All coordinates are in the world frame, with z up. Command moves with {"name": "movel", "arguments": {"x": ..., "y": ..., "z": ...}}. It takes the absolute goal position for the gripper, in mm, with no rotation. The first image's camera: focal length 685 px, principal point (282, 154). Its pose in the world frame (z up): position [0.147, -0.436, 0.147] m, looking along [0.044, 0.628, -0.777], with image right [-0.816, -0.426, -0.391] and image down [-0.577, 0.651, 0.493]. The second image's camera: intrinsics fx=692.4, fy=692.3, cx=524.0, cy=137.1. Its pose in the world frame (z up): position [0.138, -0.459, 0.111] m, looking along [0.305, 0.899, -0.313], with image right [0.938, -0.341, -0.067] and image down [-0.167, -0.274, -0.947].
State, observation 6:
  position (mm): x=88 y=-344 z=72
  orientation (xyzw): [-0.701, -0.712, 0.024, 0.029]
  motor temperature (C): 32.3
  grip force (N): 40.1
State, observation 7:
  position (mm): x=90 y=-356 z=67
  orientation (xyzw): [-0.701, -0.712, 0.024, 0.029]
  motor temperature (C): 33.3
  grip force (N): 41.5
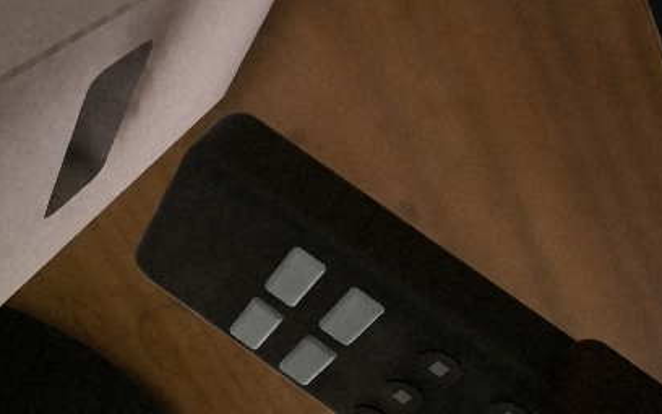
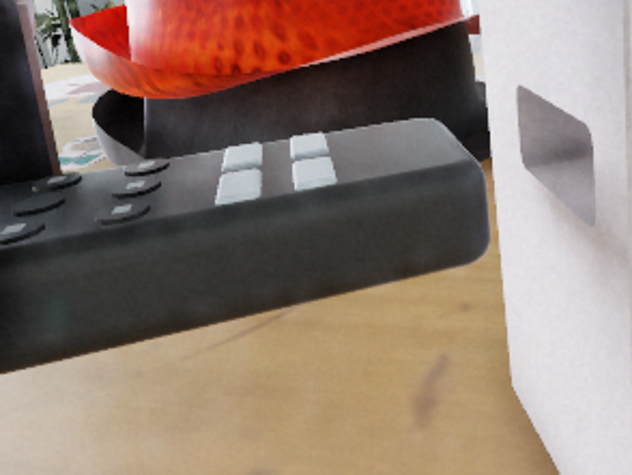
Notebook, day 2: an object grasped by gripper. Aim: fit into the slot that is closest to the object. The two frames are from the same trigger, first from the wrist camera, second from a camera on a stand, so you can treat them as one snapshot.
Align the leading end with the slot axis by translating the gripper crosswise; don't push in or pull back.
{"name": "movel", "arguments": {"x": 90, "y": -359, "z": 71}}
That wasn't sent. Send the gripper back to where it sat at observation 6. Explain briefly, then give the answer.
Now at x=90 y=-356 z=67
Move by x=-2 y=12 z=5
x: 90 - 2 = 88
y: -356 + 12 = -344
z: 67 + 5 = 72
So: {"name": "movel", "arguments": {"x": 88, "y": -344, "z": 72}}
